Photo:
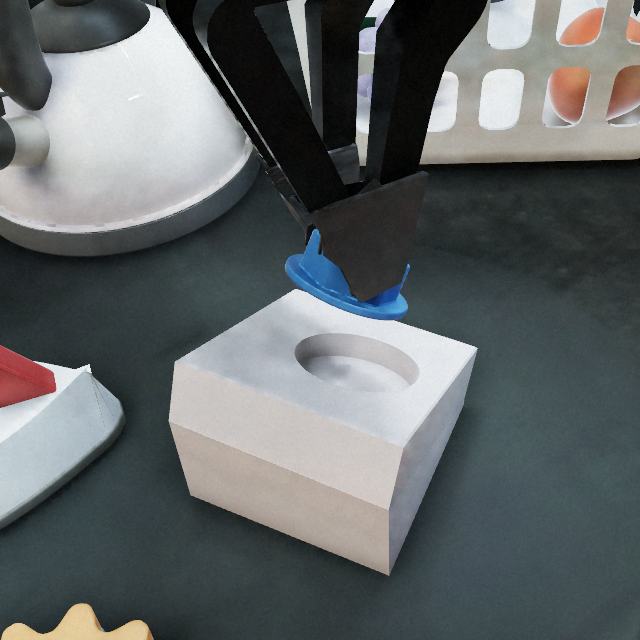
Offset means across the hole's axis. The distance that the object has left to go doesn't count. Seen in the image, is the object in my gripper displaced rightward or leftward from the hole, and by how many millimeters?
Leftward, 6.9 mm
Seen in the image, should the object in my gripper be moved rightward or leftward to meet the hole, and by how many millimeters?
Rightward, 6.9 mm
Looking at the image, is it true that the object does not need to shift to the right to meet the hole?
No
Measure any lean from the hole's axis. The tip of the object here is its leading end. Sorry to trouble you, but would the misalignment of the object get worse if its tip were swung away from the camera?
No
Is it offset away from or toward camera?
Toward
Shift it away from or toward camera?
Away
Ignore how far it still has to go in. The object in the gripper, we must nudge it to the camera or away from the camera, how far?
Away from the camera, 4.0 mm.
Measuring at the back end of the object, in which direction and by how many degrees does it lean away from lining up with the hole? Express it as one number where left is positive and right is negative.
-11°
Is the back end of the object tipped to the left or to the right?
right
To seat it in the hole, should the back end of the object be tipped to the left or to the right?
left
